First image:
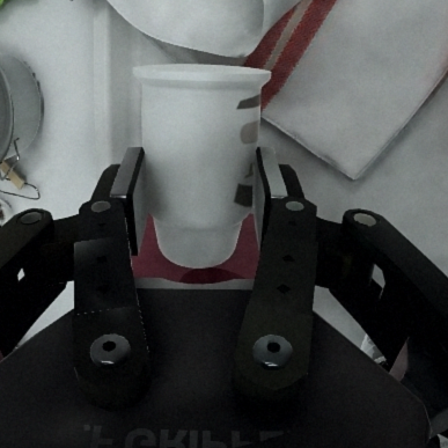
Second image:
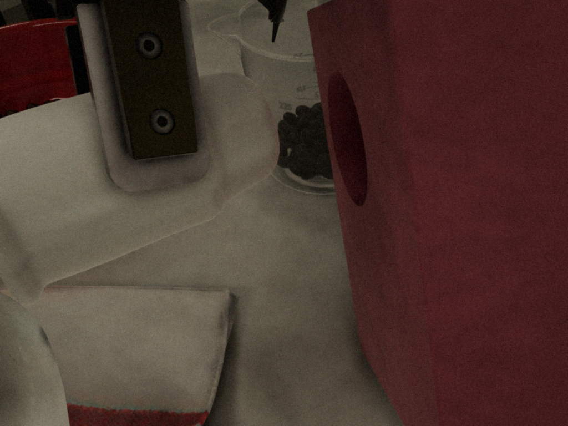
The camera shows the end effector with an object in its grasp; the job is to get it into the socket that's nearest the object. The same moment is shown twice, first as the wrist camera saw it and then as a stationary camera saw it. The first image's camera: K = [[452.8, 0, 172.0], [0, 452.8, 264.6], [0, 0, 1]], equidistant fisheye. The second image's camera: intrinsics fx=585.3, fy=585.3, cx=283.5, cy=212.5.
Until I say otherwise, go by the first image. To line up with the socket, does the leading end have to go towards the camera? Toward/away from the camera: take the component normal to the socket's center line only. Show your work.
The first image: leading end at (196, 256), socket at (224, 296)
The second image: leading end at (263, 119), socket at (346, 139)
Let g be the gap along the axis, d the offset away from the first image's camera, and s the offset to the right in the first image
s ≈ -16.4 mm
In the first image it looks 10.3 mm out along the axis: 0.81 g + 0.58 d + 0.03 s = 10.3
In the second image it looks -9.5 mm across the axis (down is positive): 0.92 d - 0.4 s = -9.5
Solving: g = 25.8 mm, d = -17.5 mm
Answer: no

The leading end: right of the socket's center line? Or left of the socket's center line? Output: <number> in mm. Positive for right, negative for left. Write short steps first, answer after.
Leading end at (196, 256), socket at (224, 296)
Gap along the axis ≈ 25.8 mm
Pushed straight in, it lands at (180, 306)
Its miss has a component of 37.9 px left
Scale that way ≈ 2.31 px/mm
Offset = 37.9 / 2.31 = 16.4 mm
Answer: -16.4

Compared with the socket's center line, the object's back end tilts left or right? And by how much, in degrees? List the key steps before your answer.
Leading end at (196, 256)
50 mm back along its center line: (200, 127)
If it were straight, that would be at (234, 136)
The difference has a component of 36.2 px left
At about 2.94 px/mm, that's 36.2 / 2.94 = 12.3 mm
Its back end leans asin(12.3 / 50) = 14° that way, so its leading end points right
Answer: left, 14°

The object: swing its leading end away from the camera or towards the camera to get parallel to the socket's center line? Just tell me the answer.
away
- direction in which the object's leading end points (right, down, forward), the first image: [-0.01, 0.88, 0.48]
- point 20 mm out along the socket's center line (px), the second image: (283, 152)
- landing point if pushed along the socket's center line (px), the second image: (356, 101)
